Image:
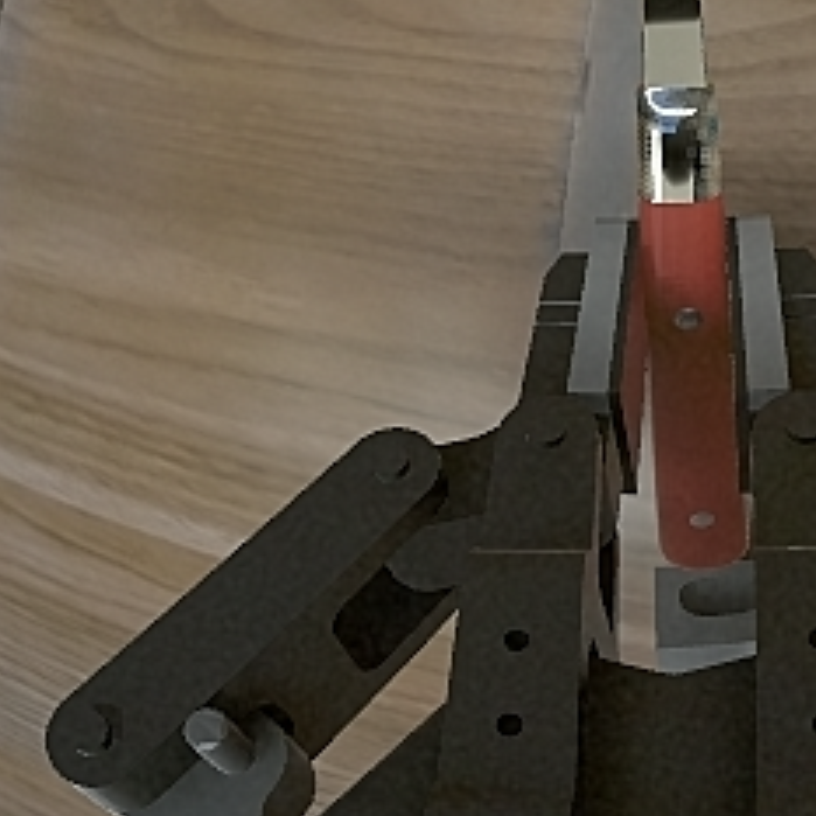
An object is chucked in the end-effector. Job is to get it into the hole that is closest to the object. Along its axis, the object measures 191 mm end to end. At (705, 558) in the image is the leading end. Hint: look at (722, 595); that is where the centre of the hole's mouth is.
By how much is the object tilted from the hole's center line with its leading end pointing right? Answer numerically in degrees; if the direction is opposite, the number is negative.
-1
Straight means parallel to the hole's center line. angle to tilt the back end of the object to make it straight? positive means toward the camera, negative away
-5°
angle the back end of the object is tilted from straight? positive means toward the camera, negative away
+5°
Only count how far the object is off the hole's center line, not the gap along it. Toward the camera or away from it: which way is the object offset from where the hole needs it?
Toward
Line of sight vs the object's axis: 37°
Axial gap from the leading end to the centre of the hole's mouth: 17.6 mm
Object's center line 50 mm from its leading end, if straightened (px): (684, 364)
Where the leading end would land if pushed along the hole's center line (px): (711, 611)
